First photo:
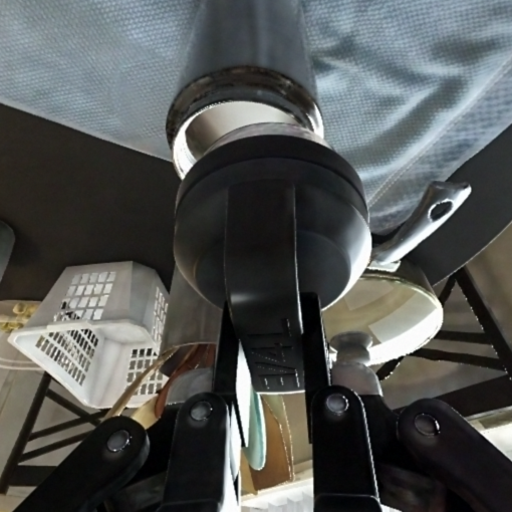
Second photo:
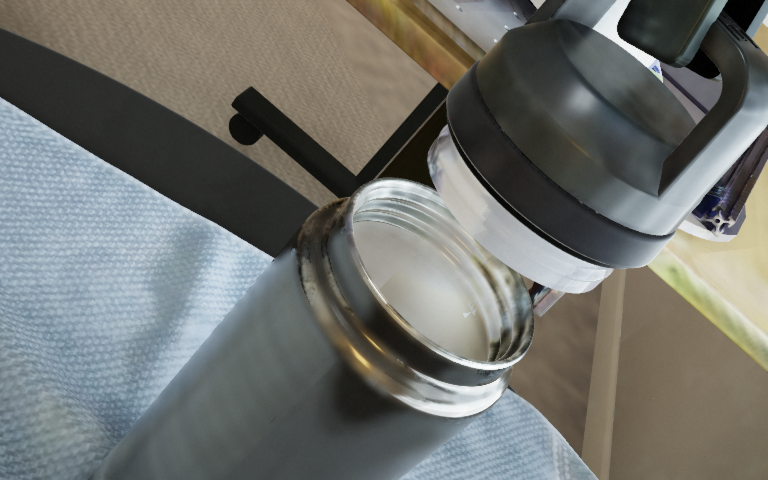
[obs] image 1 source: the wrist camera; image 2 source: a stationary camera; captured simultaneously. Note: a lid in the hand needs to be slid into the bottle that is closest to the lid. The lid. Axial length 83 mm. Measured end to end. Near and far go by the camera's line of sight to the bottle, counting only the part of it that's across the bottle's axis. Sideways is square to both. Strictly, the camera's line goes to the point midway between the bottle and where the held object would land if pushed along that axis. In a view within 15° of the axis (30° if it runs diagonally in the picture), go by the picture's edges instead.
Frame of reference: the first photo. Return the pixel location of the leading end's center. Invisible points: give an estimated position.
x=270, y=184
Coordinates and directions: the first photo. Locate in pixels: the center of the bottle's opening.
x=244, y=160
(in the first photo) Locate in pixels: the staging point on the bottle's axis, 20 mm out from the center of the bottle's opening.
x=243, y=187
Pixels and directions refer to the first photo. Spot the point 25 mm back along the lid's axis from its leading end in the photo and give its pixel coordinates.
x=271, y=223
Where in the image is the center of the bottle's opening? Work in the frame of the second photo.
x=446, y=266
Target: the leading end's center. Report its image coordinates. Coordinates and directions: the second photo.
x=516, y=210
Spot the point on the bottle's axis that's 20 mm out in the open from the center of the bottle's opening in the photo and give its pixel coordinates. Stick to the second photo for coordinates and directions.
x=486, y=227
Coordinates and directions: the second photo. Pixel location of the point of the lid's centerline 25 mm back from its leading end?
x=567, y=153
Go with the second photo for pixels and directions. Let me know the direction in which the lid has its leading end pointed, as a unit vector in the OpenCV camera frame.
[-0.54, 0.67, 0.52]
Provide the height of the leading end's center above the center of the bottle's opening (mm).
24.3
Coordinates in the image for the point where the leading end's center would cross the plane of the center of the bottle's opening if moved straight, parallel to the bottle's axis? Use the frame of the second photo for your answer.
x=468, y=256
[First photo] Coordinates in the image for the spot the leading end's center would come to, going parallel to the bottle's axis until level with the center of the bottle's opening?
x=269, y=151
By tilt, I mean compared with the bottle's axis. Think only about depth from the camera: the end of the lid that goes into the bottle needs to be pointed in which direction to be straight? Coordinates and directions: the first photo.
Toward the camera
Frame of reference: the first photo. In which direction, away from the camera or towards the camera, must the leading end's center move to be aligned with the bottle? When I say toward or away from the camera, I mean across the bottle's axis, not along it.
Away
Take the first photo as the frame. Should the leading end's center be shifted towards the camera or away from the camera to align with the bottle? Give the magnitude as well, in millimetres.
6.3 mm away
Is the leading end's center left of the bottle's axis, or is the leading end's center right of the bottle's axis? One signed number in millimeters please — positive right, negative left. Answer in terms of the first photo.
12.8
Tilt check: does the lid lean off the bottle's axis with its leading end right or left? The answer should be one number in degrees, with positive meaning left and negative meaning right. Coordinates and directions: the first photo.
-1
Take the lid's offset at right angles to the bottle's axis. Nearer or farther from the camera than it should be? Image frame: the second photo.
farther
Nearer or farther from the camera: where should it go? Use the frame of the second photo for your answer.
nearer
